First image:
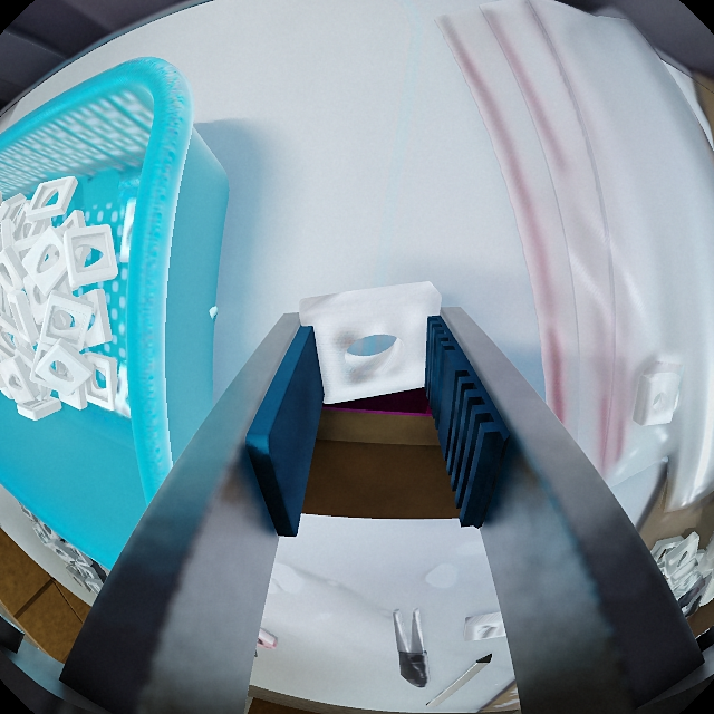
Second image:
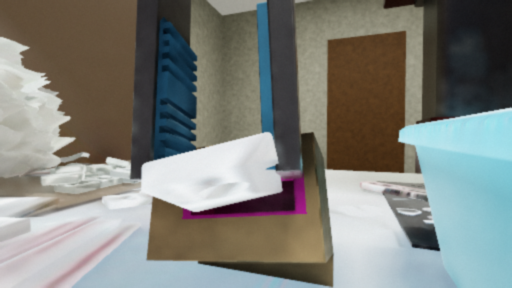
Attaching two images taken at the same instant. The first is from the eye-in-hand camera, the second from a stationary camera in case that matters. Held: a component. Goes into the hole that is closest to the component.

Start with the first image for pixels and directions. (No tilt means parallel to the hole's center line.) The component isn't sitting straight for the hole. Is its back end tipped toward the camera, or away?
Toward
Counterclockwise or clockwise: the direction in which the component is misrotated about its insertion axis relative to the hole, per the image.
counterclockwise
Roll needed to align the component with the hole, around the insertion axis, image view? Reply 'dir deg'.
cw 11
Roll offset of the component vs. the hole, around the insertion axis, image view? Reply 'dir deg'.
ccw 11
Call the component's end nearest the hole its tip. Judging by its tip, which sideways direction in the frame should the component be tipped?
Left
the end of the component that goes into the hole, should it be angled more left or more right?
left
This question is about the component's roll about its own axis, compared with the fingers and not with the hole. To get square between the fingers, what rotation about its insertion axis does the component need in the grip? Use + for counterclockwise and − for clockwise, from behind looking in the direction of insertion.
-11°
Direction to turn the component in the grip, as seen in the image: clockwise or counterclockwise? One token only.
clockwise
